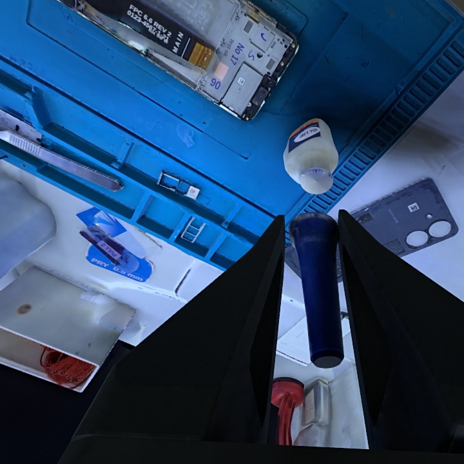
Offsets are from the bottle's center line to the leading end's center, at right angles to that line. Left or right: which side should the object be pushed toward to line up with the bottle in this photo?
right

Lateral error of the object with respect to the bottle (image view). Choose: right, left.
Left

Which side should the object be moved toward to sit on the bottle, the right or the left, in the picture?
right

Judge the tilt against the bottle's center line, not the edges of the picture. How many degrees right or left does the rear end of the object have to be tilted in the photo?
3° left.

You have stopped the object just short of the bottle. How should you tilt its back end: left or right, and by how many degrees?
Left, 3°

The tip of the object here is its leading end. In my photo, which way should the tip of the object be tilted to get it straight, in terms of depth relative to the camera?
Away from the camera

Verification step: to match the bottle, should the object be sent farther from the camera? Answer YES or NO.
NO
